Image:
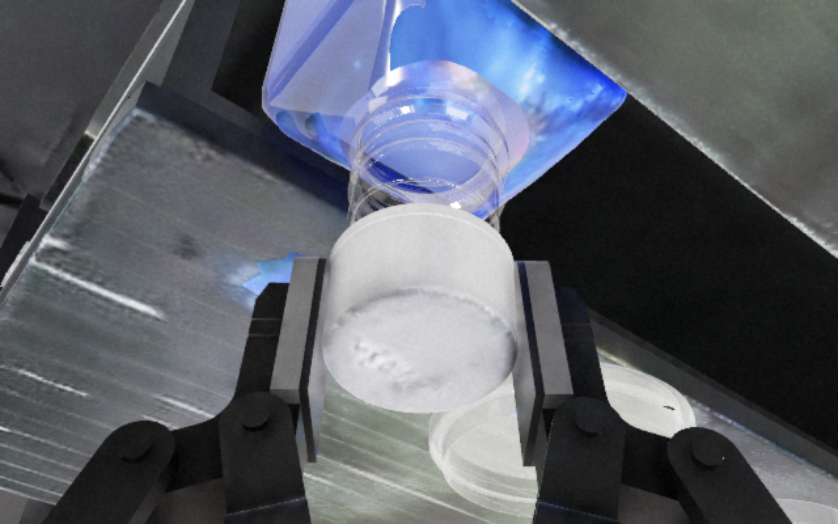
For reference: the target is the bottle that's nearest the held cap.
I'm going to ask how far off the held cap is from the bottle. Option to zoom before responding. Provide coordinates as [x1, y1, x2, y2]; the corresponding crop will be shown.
[170, 100, 500, 430]
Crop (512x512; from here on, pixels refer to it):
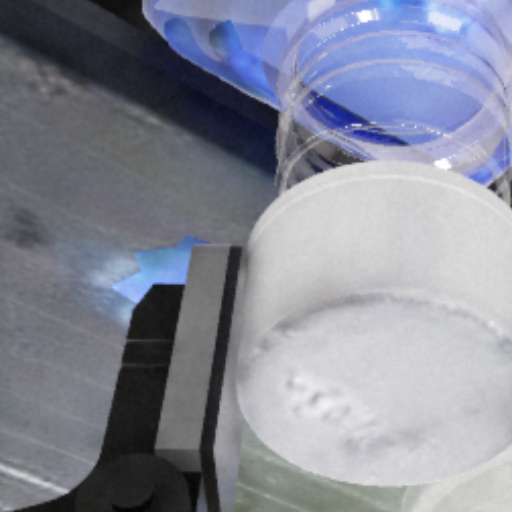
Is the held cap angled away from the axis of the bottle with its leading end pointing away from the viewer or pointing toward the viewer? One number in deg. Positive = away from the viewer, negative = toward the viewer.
6
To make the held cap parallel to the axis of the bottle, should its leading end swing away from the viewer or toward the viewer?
Toward
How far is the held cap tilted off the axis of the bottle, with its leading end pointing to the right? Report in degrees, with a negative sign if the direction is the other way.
-1
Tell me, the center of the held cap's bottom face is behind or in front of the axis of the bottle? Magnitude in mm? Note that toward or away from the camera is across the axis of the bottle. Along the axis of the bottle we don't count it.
Behind, 3.8 mm
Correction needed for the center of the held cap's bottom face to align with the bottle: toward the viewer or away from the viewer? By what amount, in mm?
Toward, 3.8 mm
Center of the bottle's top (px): (391, 206)
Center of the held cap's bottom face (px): (389, 271)
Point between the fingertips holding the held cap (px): (389, 322)
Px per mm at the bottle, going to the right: 7.0
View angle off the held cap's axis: 44°
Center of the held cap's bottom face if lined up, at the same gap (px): (388, 253)
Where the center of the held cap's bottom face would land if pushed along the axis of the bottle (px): (392, 224)
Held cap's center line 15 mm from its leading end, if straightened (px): (385, 357)
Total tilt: 6°
